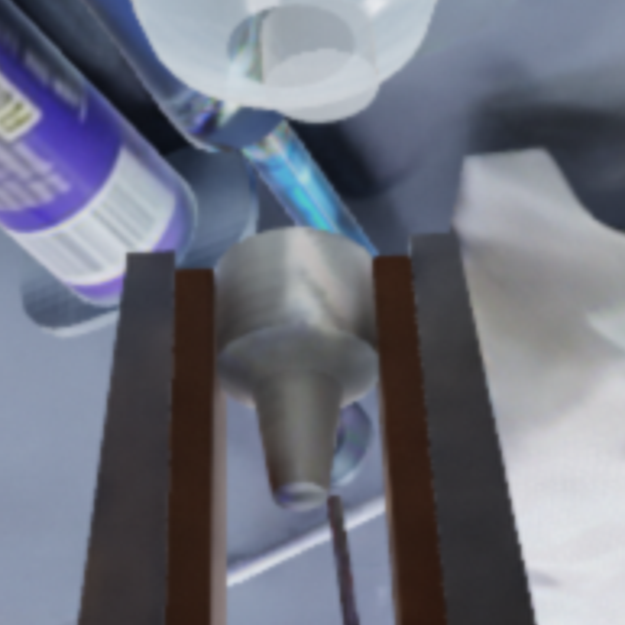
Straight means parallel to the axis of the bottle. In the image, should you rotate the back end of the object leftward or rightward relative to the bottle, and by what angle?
Rightward, 3°

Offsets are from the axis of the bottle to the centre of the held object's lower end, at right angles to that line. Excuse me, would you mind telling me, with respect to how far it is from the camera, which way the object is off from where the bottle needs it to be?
Too far from the camera

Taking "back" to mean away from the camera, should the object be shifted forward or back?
forward

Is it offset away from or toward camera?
Away

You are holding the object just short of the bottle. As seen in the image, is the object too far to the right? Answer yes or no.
No
